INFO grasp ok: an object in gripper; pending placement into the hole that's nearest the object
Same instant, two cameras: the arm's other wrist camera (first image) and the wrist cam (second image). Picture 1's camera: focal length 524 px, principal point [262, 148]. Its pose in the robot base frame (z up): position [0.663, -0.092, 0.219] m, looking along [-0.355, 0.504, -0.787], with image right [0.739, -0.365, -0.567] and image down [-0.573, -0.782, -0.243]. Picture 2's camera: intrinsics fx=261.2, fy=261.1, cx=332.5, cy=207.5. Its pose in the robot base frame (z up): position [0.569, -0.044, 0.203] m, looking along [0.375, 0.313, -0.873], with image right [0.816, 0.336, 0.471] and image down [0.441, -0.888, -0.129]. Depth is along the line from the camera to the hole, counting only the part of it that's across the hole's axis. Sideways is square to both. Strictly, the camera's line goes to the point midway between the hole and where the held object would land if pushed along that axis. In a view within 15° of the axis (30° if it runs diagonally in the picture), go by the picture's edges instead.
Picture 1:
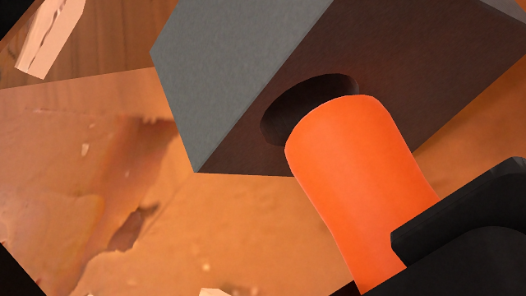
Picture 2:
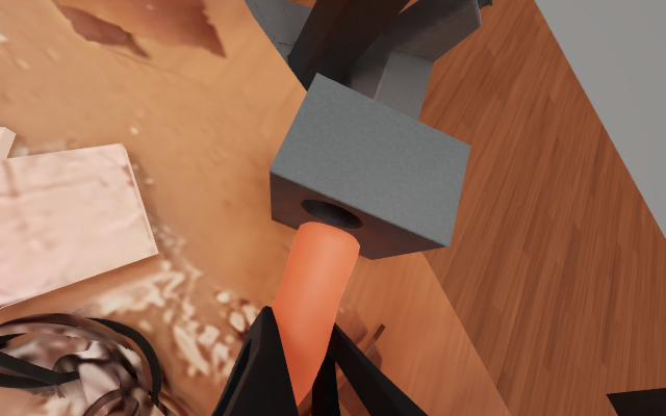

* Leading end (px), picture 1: [330, 127]
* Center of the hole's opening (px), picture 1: [310, 112]
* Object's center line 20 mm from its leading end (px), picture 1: [361, 178]
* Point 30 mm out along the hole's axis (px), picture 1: [352, 189]
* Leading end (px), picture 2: [330, 232]
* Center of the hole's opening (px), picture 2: [331, 215]
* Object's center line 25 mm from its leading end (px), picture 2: [314, 279]
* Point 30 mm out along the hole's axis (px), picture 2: [310, 269]
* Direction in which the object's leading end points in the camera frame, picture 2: [0.32, -0.90, 0.31]
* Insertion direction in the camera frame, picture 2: [0.34, -0.89, 0.31]
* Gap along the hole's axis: 8.7 mm
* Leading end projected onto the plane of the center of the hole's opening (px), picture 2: [336, 217]
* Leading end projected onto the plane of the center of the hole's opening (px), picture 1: [318, 106]
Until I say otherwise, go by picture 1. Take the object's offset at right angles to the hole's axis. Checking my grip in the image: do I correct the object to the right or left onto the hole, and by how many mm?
Left, 3.3 mm
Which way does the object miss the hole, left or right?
right
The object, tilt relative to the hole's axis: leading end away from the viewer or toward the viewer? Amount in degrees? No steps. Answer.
1° away
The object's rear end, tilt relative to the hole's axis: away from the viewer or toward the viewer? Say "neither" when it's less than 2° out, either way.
neither
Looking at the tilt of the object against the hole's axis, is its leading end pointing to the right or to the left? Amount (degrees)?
1° left
